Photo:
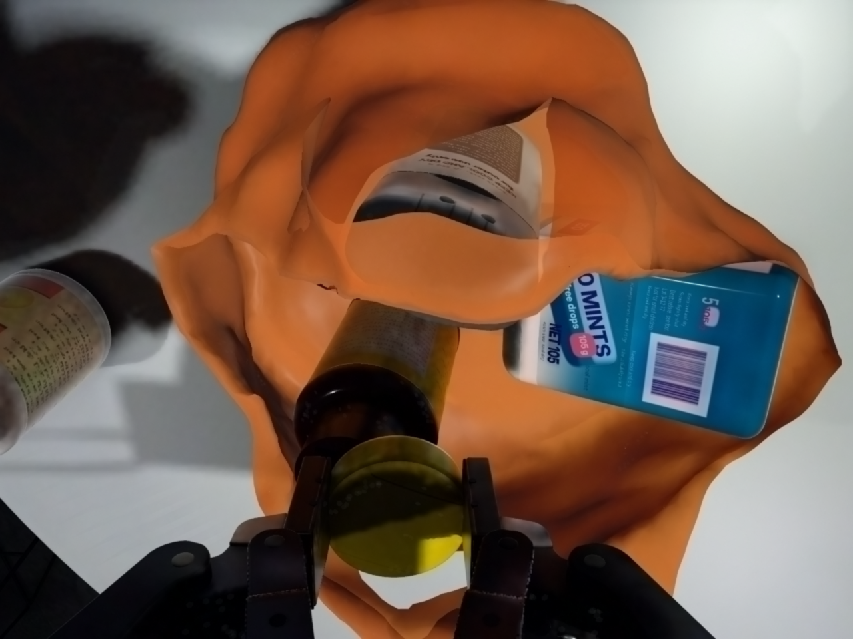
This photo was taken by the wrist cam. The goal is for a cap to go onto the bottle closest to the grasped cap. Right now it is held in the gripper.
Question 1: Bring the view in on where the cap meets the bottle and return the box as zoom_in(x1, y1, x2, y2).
zoom_in(210, 299, 550, 639)
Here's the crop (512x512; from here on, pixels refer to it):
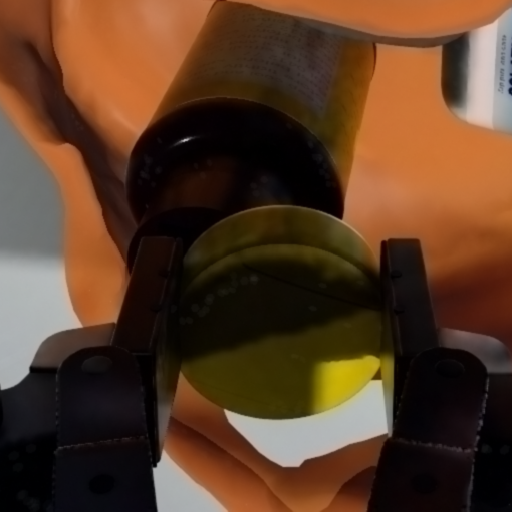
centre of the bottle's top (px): (205, 272)
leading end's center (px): (280, 289)
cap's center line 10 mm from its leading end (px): (280, 325)
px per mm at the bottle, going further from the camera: 3.7
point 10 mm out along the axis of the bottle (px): (192, 306)
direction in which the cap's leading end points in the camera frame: [-0.05, -0.46, 0.89]
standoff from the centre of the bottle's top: 7 mm
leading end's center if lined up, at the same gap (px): (196, 295)
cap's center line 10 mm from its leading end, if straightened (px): (270, 324)
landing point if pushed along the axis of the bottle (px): (286, 266)

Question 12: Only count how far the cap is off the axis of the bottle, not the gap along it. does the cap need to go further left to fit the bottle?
yes

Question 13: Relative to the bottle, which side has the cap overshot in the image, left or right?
Right

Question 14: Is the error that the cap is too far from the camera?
No

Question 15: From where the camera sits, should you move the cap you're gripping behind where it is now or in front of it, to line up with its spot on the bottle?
Behind

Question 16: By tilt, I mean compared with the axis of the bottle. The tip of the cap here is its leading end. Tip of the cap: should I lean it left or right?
Right.
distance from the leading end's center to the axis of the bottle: 17 mm
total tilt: 11.1°
